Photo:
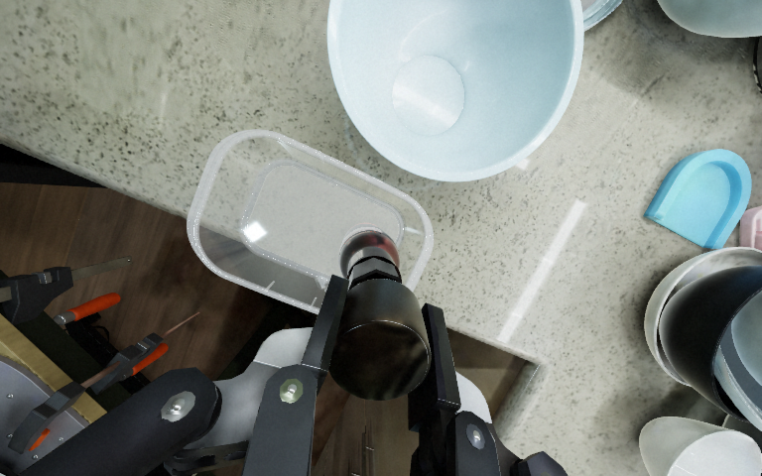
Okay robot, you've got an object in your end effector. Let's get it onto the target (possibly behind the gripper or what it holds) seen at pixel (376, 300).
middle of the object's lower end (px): [379, 314]
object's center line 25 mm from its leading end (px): [379, 363]
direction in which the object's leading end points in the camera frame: [0.00, -0.33, 0.95]
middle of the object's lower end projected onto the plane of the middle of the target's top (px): [378, 307]

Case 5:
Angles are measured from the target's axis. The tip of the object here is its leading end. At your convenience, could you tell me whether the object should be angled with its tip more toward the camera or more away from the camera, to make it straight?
Away

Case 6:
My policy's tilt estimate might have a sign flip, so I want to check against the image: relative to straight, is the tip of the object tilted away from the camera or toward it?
The tip is tilted toward the camera.

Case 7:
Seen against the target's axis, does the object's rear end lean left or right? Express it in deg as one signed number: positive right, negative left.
-6

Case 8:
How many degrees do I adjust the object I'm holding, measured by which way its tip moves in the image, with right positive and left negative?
-6°

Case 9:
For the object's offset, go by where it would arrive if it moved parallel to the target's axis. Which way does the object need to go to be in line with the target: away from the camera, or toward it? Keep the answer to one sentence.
It needs to go toward the camera.

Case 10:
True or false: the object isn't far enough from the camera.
False
